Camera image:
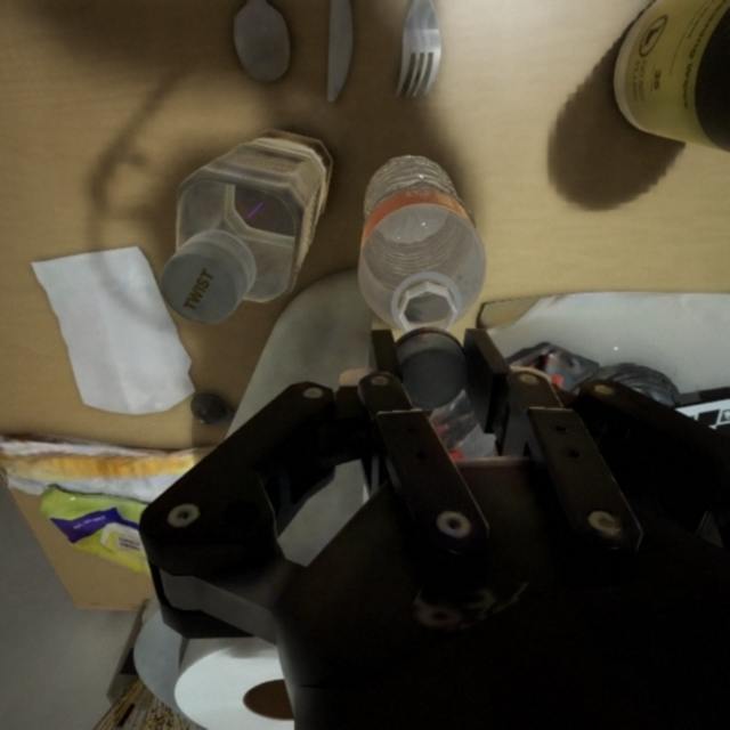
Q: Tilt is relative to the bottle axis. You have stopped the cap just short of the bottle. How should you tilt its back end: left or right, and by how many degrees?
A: Left, 5.6°
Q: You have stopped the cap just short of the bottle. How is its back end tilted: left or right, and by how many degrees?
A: Right, 5.6°
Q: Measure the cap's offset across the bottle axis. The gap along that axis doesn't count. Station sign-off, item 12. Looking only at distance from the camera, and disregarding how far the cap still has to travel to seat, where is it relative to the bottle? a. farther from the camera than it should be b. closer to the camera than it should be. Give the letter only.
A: a
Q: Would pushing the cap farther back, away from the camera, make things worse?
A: Yes
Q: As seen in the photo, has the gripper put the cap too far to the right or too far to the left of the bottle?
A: It has put it too far to the left.
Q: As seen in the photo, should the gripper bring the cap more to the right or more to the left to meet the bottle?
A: It should bring it more to the right.
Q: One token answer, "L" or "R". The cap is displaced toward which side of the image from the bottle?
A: L
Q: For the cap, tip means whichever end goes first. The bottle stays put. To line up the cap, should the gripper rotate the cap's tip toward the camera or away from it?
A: Rotate the tip 3.9° toward the camera.
